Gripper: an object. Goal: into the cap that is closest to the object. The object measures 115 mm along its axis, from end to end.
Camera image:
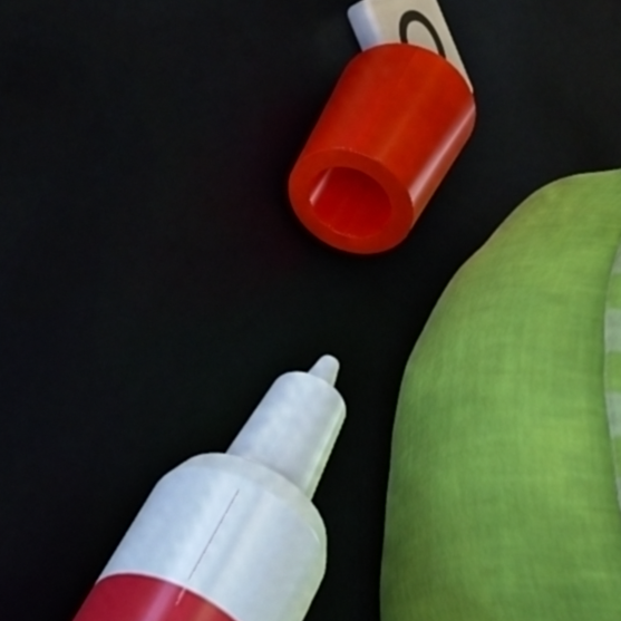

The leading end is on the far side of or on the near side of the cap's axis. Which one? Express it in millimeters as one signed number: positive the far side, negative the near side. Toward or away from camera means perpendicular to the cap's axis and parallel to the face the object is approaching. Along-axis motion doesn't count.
-3.2
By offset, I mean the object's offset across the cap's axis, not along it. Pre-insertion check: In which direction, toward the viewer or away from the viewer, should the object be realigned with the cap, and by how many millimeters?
Away from the viewer, 3.2 mm
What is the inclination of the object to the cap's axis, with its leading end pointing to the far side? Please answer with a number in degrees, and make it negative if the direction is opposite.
1
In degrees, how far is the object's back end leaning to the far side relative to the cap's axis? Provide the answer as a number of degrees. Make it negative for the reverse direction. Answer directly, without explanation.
-1
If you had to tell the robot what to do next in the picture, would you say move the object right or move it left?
I'd say move it left.
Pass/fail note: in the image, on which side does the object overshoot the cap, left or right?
Right
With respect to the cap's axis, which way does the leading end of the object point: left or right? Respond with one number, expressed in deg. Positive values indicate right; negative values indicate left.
1
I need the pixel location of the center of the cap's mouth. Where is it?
(348, 203)
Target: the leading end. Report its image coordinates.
(330, 361)
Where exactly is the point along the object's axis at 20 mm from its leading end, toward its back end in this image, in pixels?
(258, 495)
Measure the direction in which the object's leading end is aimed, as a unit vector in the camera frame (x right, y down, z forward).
[0.46, -0.65, 0.61]
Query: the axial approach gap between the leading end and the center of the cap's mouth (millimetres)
26.7
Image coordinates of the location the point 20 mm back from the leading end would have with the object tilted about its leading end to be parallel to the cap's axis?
(259, 498)
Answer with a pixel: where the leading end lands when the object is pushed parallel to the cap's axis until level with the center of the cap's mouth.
(408, 211)
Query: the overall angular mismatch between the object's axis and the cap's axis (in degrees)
1
